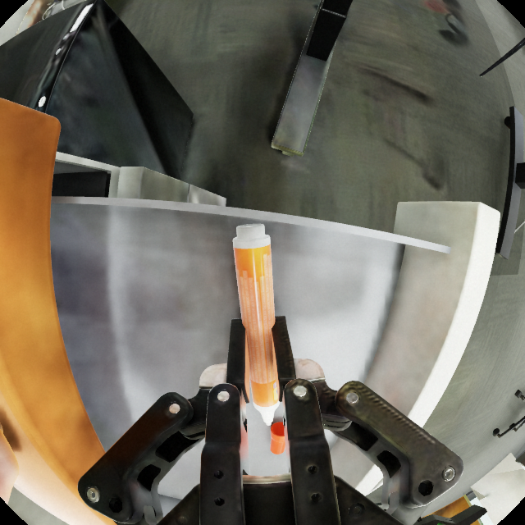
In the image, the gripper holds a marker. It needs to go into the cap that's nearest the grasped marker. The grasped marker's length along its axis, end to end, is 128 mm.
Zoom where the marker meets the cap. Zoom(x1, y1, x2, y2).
zoom(210, 380, 310, 480)
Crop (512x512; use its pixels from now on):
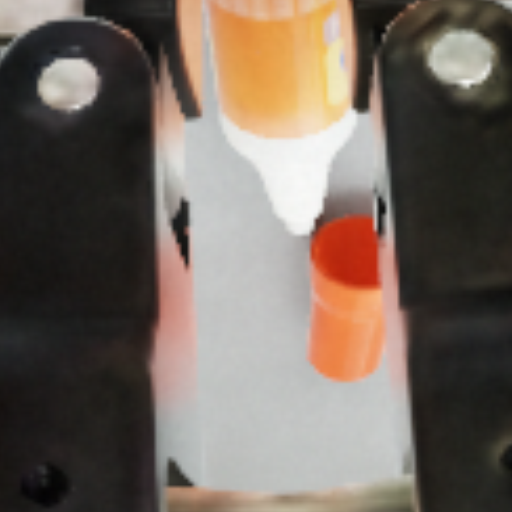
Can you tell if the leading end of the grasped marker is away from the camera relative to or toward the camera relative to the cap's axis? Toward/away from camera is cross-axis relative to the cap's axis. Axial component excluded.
Toward
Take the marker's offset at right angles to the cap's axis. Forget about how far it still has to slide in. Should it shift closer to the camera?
No
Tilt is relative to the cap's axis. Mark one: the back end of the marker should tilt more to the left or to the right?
right
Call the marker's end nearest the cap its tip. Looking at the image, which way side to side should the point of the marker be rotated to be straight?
Left
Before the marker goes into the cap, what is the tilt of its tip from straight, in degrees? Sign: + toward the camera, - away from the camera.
-5°
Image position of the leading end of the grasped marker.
(300, 227)
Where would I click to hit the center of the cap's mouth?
(362, 252)
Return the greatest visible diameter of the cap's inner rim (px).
93 px
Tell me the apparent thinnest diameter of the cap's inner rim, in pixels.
66 px
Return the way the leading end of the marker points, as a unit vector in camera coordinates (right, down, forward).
[0.07, 0.96, 0.27]
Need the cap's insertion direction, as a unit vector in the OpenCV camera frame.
[-0.06, 0.98, 0.21]
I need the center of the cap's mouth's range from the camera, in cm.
18.4 cm
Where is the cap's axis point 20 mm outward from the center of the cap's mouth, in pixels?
(378, 159)
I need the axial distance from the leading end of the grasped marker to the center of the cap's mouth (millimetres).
10 mm
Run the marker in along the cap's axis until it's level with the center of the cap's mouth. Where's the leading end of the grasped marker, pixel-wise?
(294, 272)
